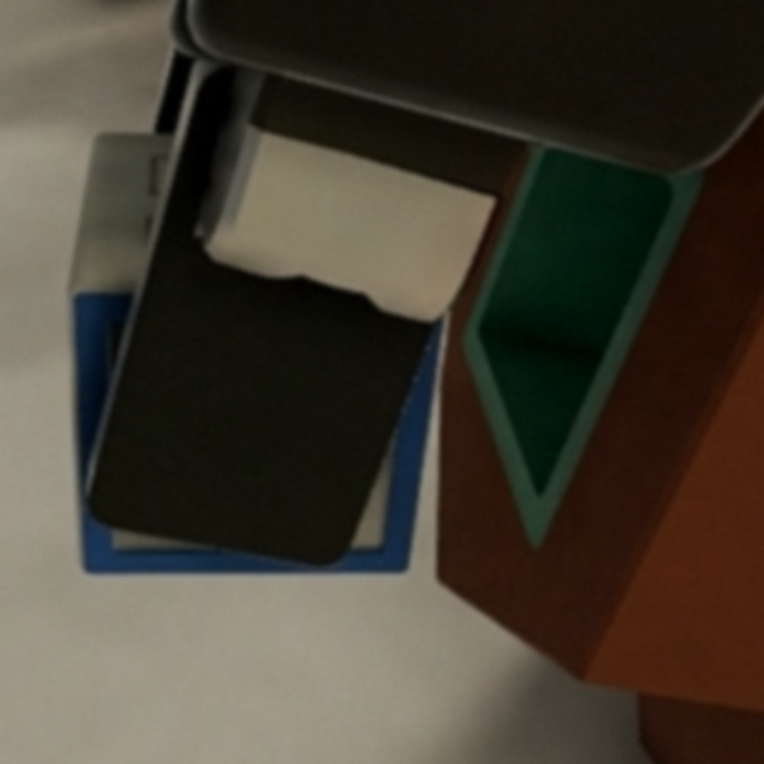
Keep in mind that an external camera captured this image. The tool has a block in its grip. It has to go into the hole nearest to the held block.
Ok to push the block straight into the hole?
Not yet. Tilt the block's back end 11 deg toward the top of the picture and 4 deg nearer to the camera, pivoting on its leading end. Roll it 3 deg anticlockwise, as seen from its back end. Shift the block 10 mm toward the top of the picture and 3 mm nearer to the camera. Then guide it straight in.
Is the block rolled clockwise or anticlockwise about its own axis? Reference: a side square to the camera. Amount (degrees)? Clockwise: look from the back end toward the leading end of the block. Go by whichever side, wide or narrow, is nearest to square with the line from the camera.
Clockwise, 33 deg
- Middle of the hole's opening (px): (559, 273)
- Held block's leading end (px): (407, 349)
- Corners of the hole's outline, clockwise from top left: (576, 65), (677, 191), (539, 503), (476, 330)
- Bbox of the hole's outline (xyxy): [476, 65, 677, 503]
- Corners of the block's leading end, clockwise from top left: (402, 136), (456, 293), (414, 580), (373, 388)
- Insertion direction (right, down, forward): [0.96, 0.20, 0.18]
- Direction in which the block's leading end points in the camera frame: [1.00, 0.01, 0.09]
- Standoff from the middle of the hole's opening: 12 mm
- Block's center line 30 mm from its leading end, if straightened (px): (92, 285)
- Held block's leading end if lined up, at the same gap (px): (438, 246)
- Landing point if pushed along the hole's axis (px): (526, 373)
